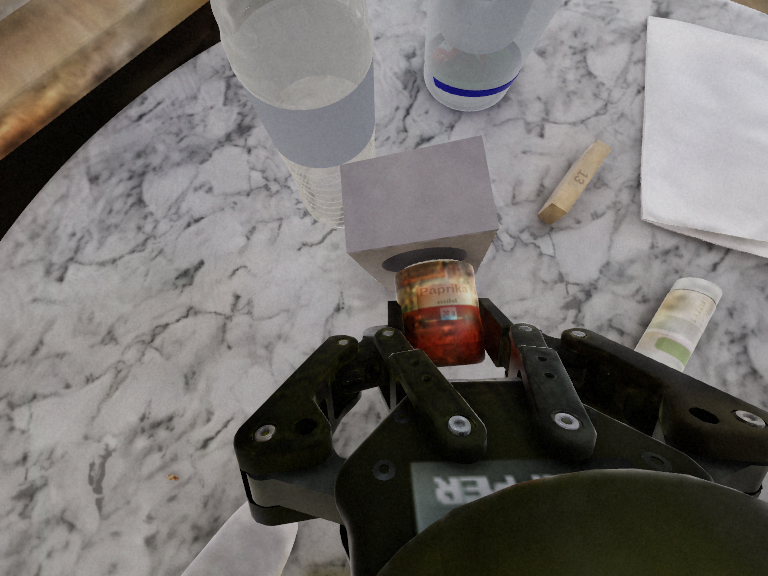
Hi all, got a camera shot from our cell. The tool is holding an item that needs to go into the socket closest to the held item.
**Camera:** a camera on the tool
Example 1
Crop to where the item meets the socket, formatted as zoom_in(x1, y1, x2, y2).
zoom_in(350, 220, 560, 430)
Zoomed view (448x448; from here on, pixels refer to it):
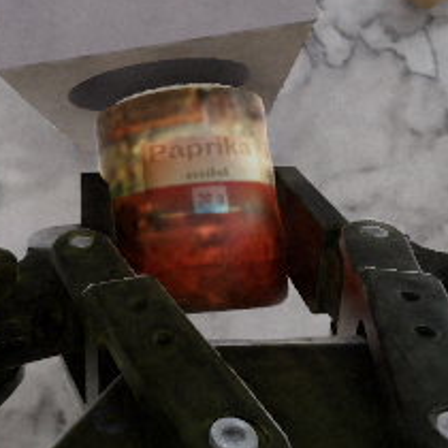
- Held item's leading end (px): (175, 105)
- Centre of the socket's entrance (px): (158, 88)
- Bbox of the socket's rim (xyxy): [68, 58, 251, 112]
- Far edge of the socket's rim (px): (162, 109)
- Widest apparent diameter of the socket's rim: 185 px
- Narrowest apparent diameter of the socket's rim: 48 px
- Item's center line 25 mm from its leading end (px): (187, 195)
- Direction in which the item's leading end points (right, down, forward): [-0.08, -0.96, 0.26]
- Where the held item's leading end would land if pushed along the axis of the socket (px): (174, 98)

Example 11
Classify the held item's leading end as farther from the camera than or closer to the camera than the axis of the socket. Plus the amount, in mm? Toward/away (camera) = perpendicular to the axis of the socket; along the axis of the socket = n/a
12.6 mm farther

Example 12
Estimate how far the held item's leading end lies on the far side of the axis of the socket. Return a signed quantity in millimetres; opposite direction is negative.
12.6

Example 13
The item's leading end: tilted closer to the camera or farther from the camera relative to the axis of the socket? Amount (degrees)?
4° farther

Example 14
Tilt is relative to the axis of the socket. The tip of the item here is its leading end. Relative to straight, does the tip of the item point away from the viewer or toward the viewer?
away
